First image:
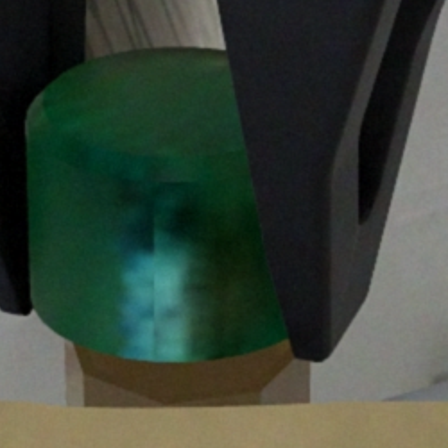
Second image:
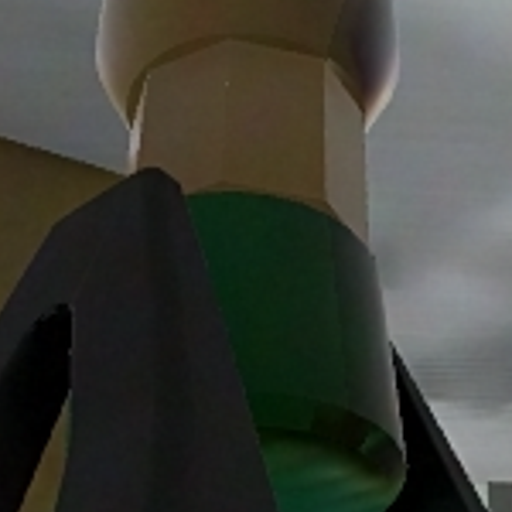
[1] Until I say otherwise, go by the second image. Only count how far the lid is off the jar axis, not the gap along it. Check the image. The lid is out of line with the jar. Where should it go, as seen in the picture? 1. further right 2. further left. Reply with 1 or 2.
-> 1

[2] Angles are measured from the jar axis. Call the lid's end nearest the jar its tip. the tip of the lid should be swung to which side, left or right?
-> right

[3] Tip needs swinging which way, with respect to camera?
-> Toward the camera.
